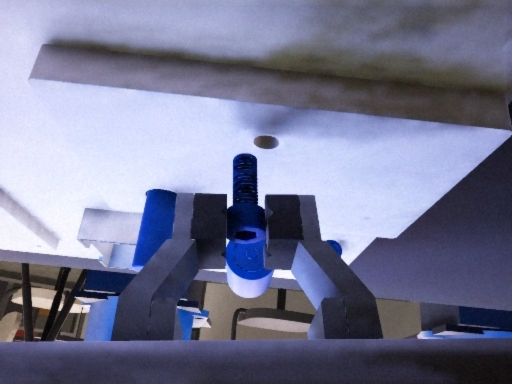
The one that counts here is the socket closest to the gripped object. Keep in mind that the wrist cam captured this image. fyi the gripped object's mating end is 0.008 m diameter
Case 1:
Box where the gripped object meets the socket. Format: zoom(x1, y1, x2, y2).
zoom(150, 70, 320, 240)
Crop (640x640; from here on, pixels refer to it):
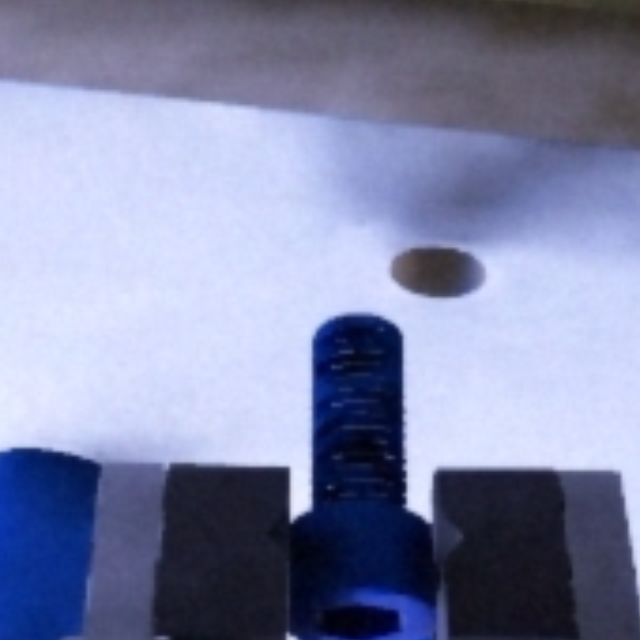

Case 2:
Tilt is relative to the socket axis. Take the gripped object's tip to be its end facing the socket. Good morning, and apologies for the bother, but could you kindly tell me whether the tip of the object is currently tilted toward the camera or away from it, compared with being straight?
Away

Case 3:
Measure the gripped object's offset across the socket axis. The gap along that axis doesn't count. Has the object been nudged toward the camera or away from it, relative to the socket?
Toward it

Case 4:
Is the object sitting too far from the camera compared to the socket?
No

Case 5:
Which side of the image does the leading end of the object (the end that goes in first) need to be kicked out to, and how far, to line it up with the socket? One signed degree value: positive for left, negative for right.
-6°

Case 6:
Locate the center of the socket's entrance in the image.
[438, 273]

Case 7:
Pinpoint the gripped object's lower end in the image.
[357, 336]

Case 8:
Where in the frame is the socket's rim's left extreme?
[390, 268]

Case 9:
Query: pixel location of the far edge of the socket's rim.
[434, 298]

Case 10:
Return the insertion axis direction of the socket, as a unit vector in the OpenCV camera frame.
[0.09, -0.91, 0.42]

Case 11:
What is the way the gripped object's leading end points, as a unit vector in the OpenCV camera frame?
[-0.02, -0.86, 0.52]

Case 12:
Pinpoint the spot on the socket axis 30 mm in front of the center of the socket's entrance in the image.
[410, 576]

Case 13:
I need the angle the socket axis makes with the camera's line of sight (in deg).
59 degrees

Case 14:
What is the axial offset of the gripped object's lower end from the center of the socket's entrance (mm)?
9.2 mm

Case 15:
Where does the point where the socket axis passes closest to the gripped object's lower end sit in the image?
[430, 361]

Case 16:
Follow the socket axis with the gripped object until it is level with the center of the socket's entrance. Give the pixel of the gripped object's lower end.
[367, 247]
